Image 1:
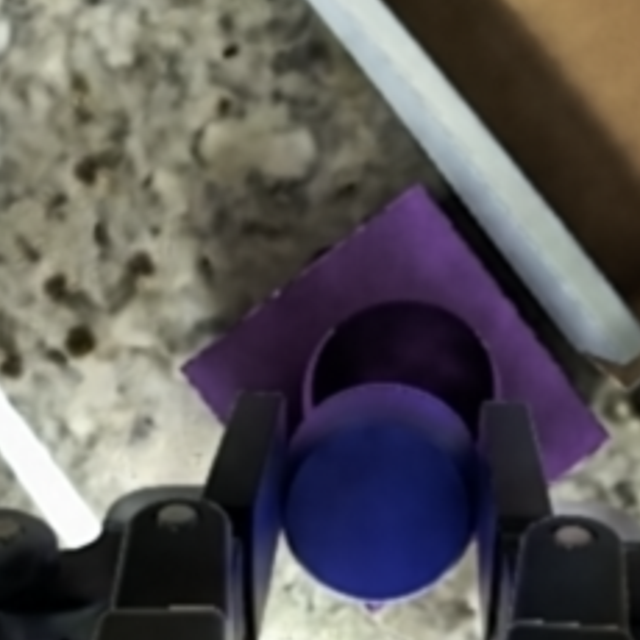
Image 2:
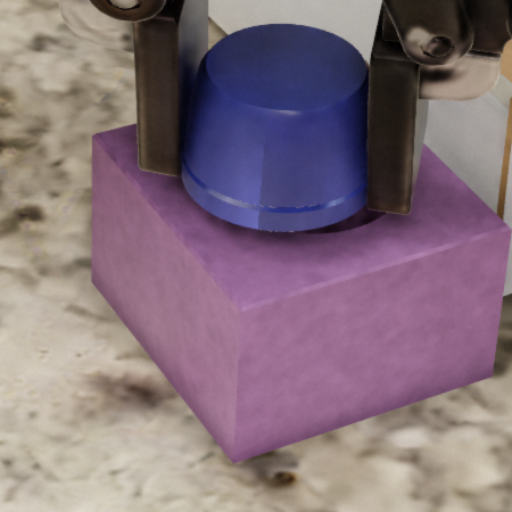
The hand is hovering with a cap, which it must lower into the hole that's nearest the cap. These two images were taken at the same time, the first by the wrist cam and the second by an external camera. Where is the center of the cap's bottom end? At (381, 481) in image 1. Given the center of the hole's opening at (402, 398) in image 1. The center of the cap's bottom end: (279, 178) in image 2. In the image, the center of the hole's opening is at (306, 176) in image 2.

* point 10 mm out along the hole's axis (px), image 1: (401, 407)
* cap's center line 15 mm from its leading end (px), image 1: (378, 504)
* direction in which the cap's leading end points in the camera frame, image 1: [0.04, -0.06, 1.00]
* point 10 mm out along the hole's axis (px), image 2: (309, 126)
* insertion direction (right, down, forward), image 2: [-0.08, 0.80, 0.60]
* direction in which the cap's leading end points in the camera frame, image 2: [-0.07, 0.79, 0.61]
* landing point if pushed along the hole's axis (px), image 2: (277, 215)
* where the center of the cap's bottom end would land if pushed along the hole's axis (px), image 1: (383, 471)

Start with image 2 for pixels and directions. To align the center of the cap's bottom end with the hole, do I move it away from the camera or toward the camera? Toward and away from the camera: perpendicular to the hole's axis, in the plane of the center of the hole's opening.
away
